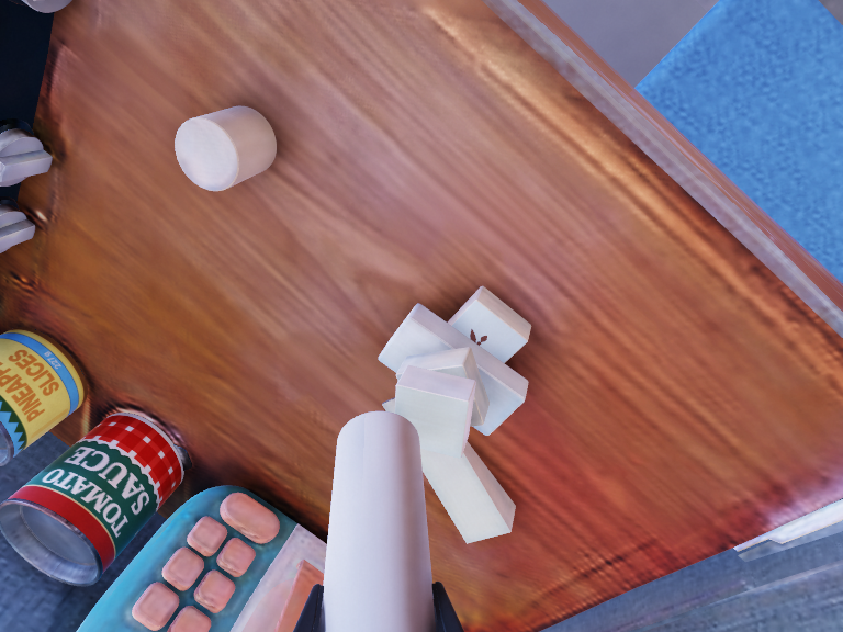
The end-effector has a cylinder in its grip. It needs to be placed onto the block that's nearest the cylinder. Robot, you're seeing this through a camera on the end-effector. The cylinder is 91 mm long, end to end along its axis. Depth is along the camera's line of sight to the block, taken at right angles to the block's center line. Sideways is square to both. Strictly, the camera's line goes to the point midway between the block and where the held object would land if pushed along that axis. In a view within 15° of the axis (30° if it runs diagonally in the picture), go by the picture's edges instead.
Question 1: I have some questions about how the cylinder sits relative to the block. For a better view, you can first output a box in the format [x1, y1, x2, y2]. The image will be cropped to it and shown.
[90, 232, 490, 632]
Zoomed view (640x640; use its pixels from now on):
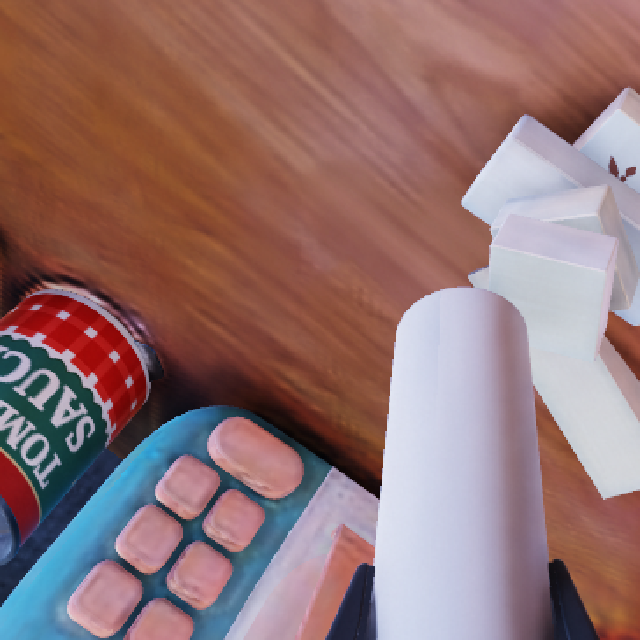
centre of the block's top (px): (543, 305)

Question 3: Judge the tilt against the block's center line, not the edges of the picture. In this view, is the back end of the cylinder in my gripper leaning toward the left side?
No
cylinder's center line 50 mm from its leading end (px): (466, 525)
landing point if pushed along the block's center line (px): (489, 285)
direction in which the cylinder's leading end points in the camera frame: [-0.08, -0.49, 0.87]
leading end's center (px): (462, 336)
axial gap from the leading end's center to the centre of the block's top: 19 mm
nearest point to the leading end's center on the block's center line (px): (520, 359)

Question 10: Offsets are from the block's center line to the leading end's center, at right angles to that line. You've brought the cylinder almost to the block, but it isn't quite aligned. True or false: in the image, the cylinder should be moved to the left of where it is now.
False

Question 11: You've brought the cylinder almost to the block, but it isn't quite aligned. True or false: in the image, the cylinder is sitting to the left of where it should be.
True
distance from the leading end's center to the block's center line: 14 mm
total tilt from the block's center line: 21 degrees
